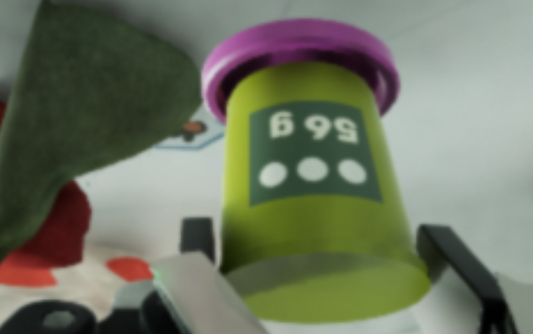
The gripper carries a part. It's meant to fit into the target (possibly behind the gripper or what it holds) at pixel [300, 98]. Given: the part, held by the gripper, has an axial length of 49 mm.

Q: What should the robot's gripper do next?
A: Tilt the part's back end 2° away from the viewer, pivoting on its leading end. Then slide it straight in.
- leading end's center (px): (300, 103)
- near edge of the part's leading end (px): (298, 59)
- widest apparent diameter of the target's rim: 167 px
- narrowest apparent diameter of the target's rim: 87 px
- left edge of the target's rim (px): (217, 101)
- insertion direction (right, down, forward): [0.03, -0.86, 0.51]
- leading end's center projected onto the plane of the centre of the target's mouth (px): (299, 98)
